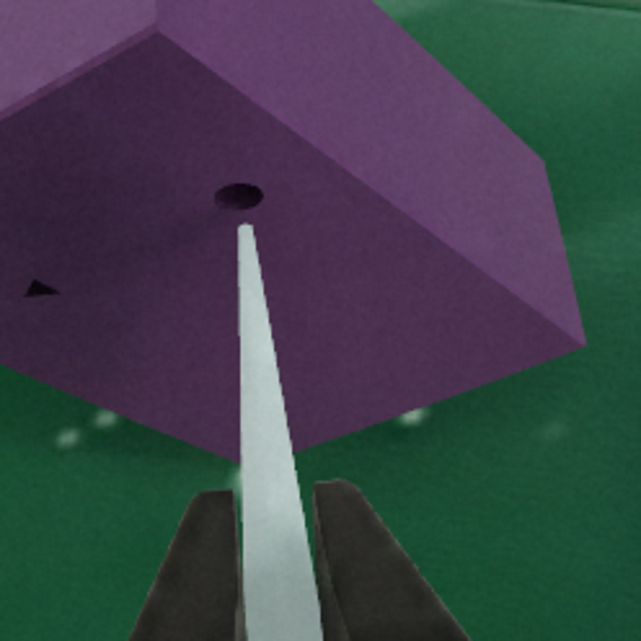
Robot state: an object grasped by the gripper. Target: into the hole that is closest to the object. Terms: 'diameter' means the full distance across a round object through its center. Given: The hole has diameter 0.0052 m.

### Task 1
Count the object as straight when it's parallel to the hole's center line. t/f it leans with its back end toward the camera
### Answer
true
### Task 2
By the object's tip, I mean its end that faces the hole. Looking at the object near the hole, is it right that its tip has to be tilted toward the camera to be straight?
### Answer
Yes
